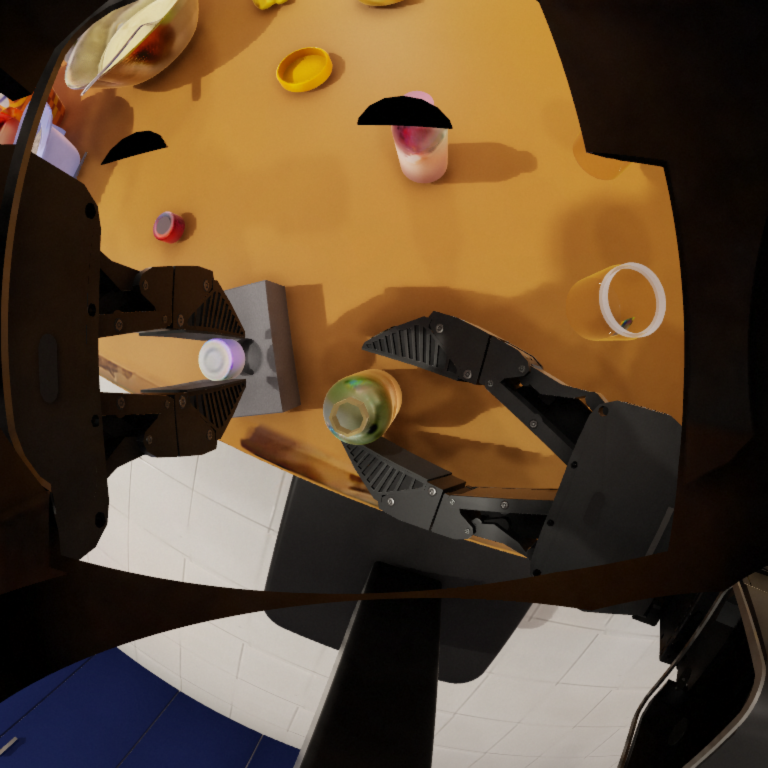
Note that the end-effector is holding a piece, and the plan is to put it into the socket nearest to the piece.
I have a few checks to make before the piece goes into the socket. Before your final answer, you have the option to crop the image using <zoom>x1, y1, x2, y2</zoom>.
<zoom>190, 300, 290, 400</zoom>
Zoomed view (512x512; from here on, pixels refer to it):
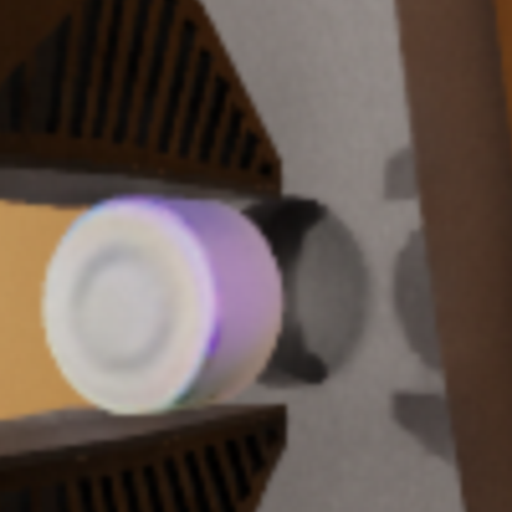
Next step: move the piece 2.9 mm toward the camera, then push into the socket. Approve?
Not yet. That move goes the wrong way. Move the piece 2.9 mm away from the camera. Then guide it straight in.
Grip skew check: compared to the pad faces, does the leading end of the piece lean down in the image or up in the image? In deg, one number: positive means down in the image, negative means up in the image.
-1
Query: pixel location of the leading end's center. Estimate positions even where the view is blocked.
[198, 302]
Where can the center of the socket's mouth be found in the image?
[284, 292]
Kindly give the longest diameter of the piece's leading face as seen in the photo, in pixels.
208 px
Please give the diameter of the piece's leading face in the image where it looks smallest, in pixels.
173 px
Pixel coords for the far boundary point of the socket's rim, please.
[204, 299]
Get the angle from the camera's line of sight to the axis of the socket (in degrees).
30°
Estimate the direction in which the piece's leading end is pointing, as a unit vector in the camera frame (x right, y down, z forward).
[0.13, -0.09, 0.99]
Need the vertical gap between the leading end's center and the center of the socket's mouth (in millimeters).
25.1 mm
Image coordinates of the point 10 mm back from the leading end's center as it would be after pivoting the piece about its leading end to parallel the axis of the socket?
[149, 306]
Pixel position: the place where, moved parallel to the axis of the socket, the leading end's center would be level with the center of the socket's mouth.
[304, 292]
